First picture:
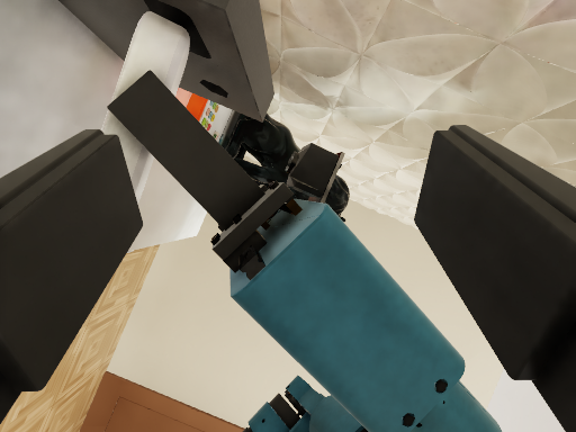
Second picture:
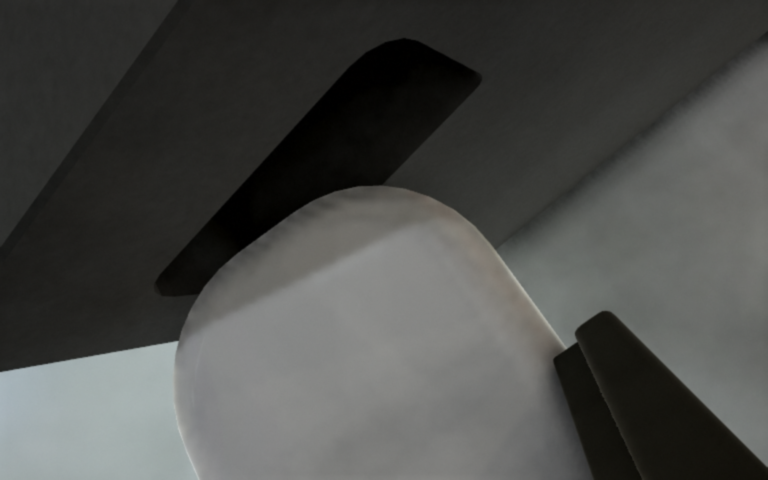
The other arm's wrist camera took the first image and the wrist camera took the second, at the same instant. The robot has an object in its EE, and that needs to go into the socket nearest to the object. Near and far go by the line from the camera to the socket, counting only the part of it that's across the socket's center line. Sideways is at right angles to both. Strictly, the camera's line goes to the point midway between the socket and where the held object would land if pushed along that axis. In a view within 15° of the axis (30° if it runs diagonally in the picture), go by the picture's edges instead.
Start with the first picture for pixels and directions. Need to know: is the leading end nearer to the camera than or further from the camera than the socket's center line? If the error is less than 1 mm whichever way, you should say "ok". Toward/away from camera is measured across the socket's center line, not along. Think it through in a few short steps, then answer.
The first picture: leading end at (170, 26), socket at (179, 30)
The second picture: leading end at (291, 246), socket at (317, 188)
Let g be the gap along the axis, d the offset away from the first picture's camera, and s the offset to the right in the first picture
s ≈ -4.4 mm
In the first picture it looks 0.6 mm out along the axis: 0.95 g + 0.32 d = 0.6
In the second picture it looks -6.9 mm across the axis (right is positive): 1.0 d + 0.01 s = -6.9
Solving: g = 2.9 mm, d = -6.9 mm
Answer: nearer
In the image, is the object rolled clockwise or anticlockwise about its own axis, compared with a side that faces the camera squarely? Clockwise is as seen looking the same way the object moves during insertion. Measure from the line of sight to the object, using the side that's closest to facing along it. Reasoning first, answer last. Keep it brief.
Across its leading end, its midline runs from (150, 17) to (189, 36)
Square to the camera, that would run from (150, 15) to (189, 37)
So it's rolled about 9° anticlockwise
Answer: anticlockwise
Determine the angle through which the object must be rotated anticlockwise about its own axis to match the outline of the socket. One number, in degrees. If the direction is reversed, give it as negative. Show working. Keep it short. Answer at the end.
Across its leading end, its midline runs from (150, 17) to (189, 36)
Matched to the socket, that would run from (152, 20) to (188, 32)
So it's rolled about 20° clockwise
Answer: 20
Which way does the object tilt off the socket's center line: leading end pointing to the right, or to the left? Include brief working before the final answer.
Leading end at (170, 26)
50 mm back along its center line: (137, 124)
If it were straight, that would be at (130, 121)
The difference has a component of 7.6 px to the right
At about 2.32 px/mm, that's 7.6 / 2.32 = 3.3 mm
Its back end leans asin(3.3 / 50) = 4° that way, so its leading end points to the left
Answer: left
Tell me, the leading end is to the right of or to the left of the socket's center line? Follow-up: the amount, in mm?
4.4 mm left
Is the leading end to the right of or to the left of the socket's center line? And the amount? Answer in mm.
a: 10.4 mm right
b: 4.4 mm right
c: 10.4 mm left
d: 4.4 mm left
d
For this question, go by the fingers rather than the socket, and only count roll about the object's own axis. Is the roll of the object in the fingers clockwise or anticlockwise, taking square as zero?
clockwise
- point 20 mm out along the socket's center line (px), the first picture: (164, 66)
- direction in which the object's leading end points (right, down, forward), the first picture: [0.33, -0.94, -0.03]
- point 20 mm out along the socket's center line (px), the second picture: (402, 321)
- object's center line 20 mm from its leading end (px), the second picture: (368, 378)
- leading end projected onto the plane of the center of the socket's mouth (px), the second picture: (280, 228)
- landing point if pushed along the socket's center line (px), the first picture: (172, 20)
